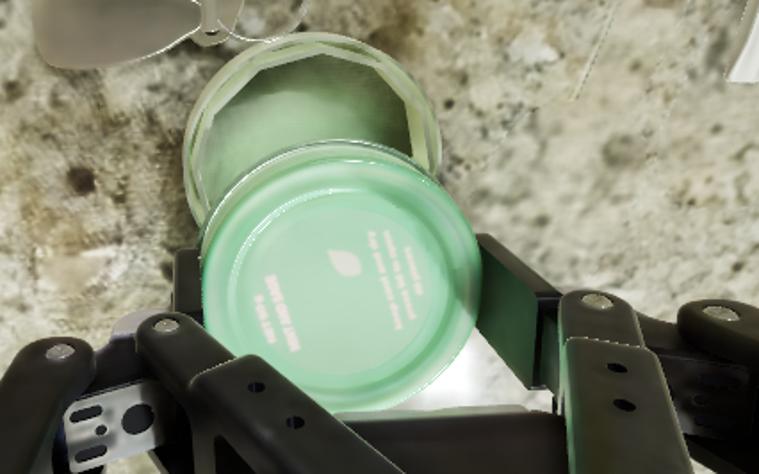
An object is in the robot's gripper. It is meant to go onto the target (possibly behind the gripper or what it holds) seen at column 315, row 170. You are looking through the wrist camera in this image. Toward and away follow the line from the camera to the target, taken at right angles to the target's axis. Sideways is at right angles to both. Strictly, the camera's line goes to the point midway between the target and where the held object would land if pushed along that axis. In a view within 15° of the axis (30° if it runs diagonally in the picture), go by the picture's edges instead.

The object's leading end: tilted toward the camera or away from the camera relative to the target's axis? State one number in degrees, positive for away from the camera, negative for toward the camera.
+5.4
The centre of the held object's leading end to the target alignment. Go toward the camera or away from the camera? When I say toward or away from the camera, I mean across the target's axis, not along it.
toward
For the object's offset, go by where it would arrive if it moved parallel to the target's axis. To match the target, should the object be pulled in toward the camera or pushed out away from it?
Pulled in
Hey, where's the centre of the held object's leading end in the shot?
x=329, y=270
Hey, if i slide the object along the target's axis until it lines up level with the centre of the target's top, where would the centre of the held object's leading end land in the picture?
x=325, y=263
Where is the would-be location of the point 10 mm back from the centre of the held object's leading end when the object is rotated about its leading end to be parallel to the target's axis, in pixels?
x=339, y=290
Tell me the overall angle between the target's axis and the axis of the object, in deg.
5.4 degrees
